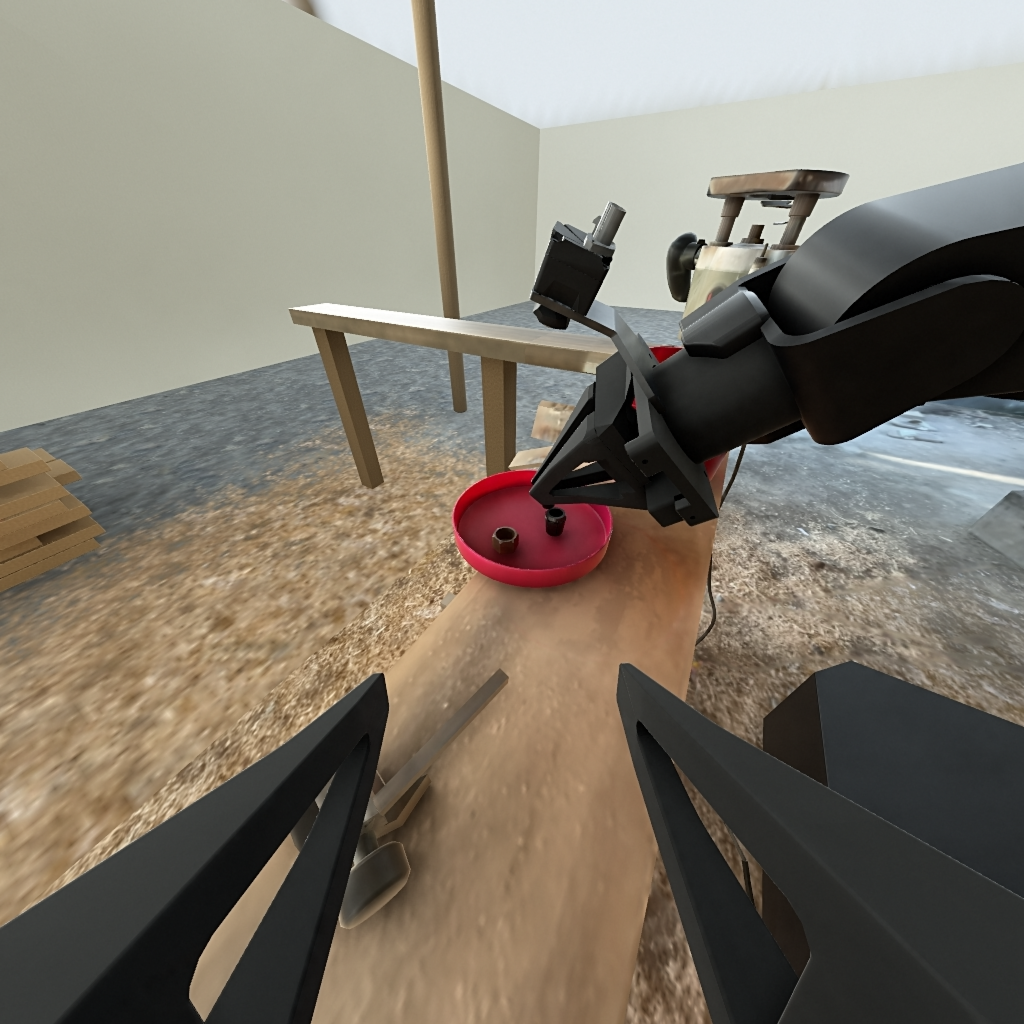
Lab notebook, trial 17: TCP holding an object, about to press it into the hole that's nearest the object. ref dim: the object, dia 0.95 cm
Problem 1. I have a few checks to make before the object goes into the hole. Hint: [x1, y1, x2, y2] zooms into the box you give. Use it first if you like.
[510, 460, 610, 560]
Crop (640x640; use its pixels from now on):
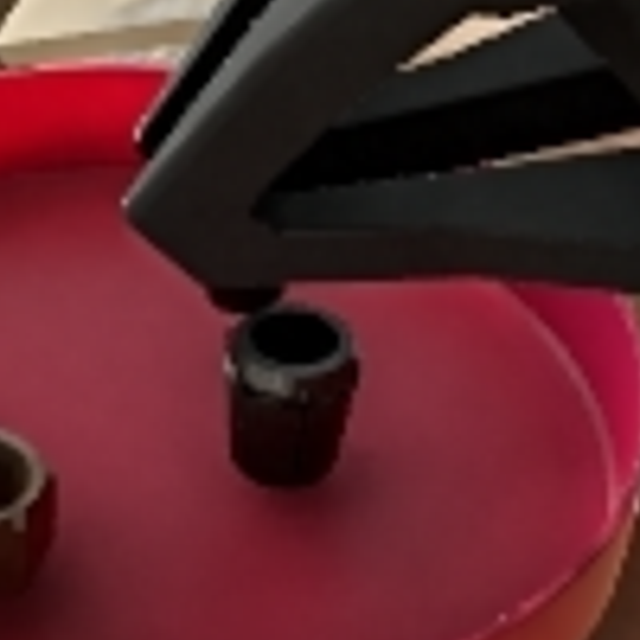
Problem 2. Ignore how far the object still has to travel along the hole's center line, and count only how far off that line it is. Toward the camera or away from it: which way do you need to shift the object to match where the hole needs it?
Toward
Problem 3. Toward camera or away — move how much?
5.8 mm toward the camera.
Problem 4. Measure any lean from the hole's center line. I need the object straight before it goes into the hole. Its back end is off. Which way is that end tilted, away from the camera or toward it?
Toward the camera.
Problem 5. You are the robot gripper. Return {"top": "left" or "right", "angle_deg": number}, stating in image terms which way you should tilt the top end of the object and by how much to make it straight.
{"top": "right", "angle_deg": 13}
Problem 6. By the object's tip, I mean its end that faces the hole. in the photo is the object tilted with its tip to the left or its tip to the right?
right
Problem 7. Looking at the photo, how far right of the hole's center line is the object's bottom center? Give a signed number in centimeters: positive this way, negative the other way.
-0.60
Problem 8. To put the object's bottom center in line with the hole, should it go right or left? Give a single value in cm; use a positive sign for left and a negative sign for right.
-0.60
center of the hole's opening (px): (294, 338)
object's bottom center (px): (247, 286)
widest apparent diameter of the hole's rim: 89 px
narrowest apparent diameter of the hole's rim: 55 px
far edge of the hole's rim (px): (296, 310)
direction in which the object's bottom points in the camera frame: [0.24, 0.65, 0.72]
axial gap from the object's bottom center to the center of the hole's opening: 0.24 cm
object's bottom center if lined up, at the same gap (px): (296, 321)
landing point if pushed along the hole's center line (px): (245, 302)
